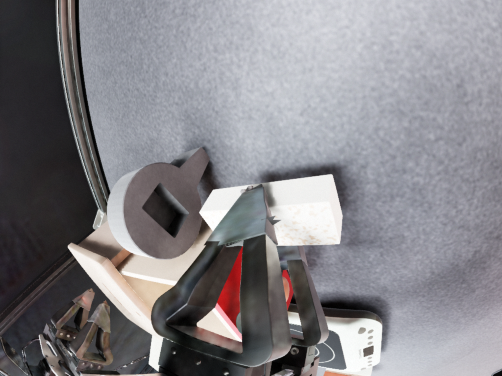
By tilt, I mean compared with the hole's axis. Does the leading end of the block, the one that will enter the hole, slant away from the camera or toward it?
toward

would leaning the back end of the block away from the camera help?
no

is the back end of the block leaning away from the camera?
yes

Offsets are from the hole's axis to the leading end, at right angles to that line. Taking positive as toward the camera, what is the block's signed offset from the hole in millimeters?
-14.5 mm

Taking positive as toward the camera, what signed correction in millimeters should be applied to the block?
+14.5 mm

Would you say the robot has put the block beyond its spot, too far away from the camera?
Yes

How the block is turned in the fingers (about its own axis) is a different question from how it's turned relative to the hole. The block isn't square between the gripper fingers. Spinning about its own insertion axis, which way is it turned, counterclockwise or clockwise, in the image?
clockwise

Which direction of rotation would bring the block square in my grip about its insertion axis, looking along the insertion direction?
Counterclockwise

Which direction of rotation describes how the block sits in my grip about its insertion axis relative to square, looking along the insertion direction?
Clockwise

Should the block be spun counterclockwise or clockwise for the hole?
Counterclockwise

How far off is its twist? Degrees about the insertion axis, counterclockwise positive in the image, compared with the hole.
-5

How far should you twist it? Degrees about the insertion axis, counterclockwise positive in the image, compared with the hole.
+5

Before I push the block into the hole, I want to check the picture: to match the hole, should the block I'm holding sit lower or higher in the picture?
higher

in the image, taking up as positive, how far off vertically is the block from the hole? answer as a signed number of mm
-6.6 mm

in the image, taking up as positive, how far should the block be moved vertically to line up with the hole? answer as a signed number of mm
+6.6 mm
